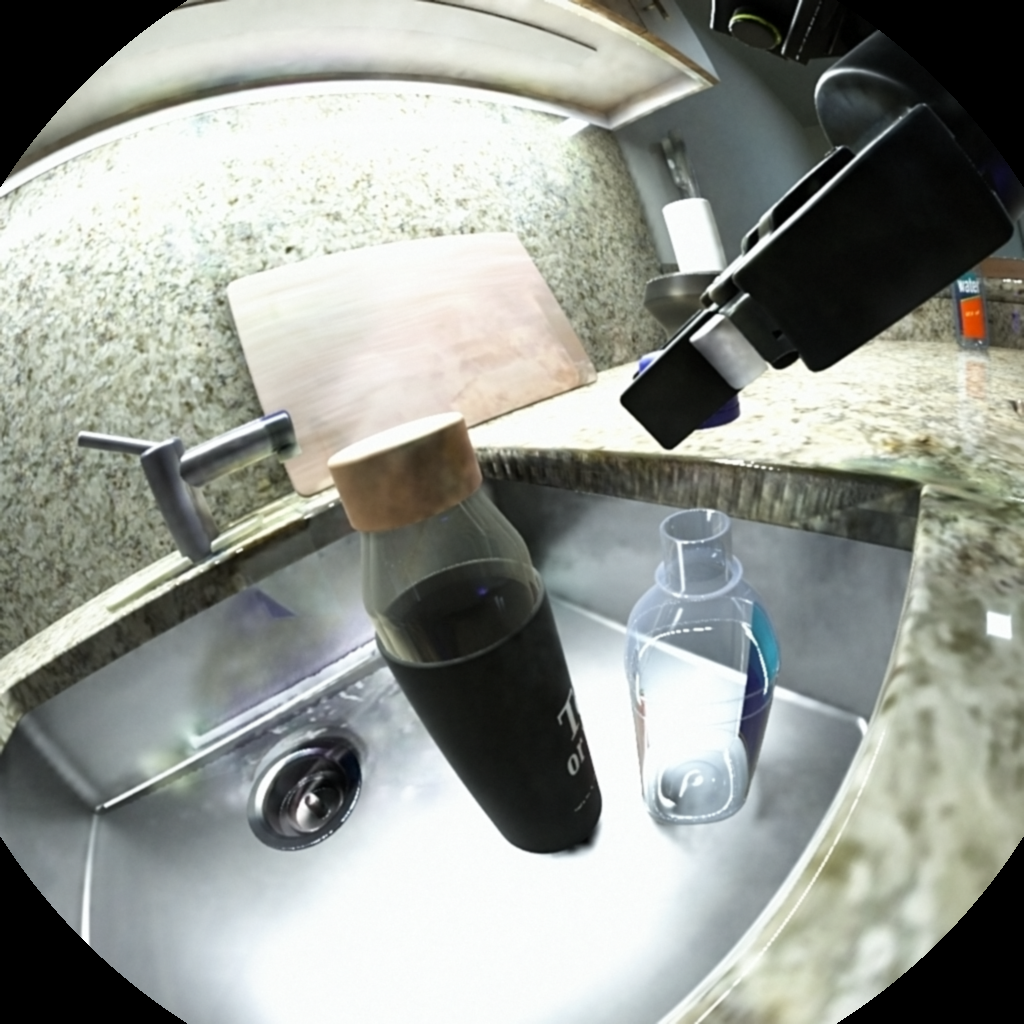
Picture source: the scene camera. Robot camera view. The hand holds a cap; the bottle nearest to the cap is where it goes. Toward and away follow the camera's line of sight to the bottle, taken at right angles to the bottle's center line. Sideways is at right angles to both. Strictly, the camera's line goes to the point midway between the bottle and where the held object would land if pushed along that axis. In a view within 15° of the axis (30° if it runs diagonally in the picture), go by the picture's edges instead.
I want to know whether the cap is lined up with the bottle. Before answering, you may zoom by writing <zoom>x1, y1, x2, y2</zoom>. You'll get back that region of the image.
<zoom>590, 370, 840, 620</zoom>
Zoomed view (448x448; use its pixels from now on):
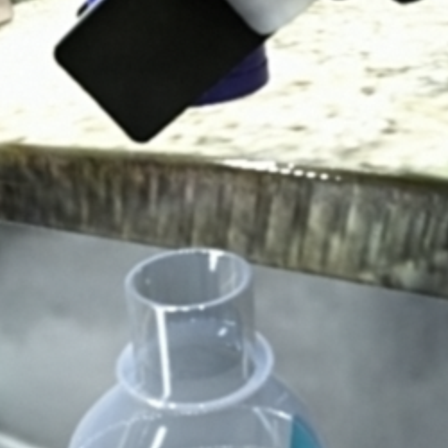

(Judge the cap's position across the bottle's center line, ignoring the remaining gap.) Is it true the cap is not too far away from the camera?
No

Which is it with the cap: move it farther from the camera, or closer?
Move it closer to the camera, 6.4 mm.

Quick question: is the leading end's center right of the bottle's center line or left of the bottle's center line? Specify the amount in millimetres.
right, 3.8 mm

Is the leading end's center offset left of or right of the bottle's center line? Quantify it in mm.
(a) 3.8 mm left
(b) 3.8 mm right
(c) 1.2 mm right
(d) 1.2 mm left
b

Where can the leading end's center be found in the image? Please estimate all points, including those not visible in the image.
[186, 85]

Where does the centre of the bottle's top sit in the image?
[189, 277]

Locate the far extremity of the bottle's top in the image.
[187, 248]

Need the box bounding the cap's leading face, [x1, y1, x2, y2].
[103, 64, 270, 111]

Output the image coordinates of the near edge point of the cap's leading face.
[191, 109]

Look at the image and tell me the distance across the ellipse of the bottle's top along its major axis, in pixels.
129 px

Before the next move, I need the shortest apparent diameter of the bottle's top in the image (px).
62 px

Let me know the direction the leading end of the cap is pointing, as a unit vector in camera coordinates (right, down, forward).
[0.26, 0.89, 0.38]

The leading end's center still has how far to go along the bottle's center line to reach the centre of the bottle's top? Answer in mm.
35.3 mm

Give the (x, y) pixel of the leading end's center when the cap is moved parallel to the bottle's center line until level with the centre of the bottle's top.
[206, 261]
